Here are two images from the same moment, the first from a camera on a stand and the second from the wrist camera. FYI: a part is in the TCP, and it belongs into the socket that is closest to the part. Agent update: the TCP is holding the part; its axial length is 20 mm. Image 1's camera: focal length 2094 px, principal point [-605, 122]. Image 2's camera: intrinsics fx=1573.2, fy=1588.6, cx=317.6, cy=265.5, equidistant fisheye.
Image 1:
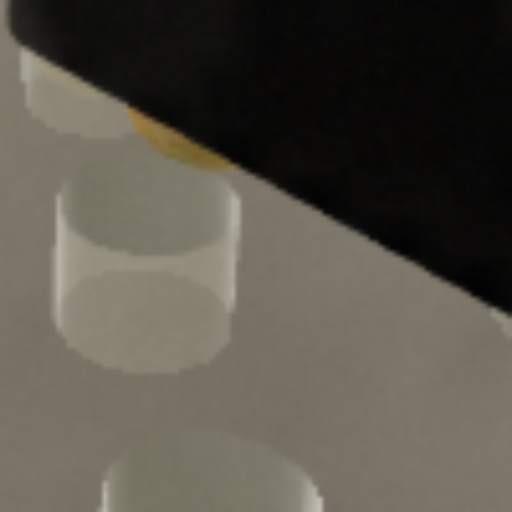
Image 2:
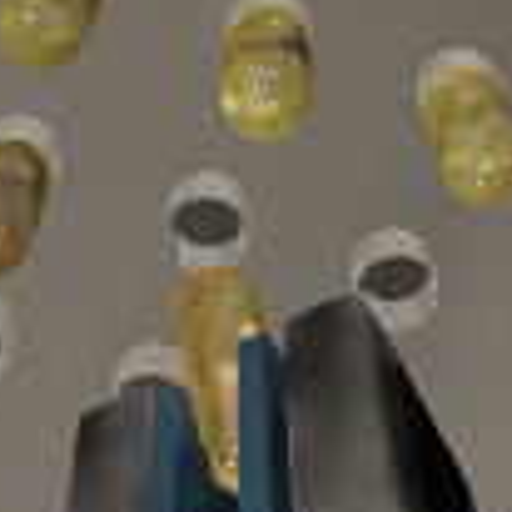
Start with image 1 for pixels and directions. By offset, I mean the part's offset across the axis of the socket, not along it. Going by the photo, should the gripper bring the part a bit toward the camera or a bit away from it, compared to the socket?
A bit away from the camera, 1.4 mm.
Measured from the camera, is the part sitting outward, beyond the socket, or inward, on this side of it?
Inward
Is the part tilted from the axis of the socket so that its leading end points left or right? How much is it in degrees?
left, 19°
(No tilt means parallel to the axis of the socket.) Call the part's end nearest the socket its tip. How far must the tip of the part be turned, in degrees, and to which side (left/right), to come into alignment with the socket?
19 degrees, right
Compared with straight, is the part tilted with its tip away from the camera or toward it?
It's tilted with its tip away from the camera.
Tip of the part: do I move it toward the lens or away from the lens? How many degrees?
Toward the lens, 14°
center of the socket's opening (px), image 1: [147, 203]
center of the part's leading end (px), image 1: [181, 137]
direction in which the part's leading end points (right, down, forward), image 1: [-0.09, 0.61, 0.79]
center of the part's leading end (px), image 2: [208, 278]
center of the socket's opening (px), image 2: [205, 236]
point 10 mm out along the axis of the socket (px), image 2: [200, 291]
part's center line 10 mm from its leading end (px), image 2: [231, 379]
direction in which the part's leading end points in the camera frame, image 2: [-0.21, -0.69, 0.69]
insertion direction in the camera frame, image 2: [-0.03, -0.40, 0.92]
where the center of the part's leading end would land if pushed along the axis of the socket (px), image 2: [210, 257]
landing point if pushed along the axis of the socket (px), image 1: [176, 227]
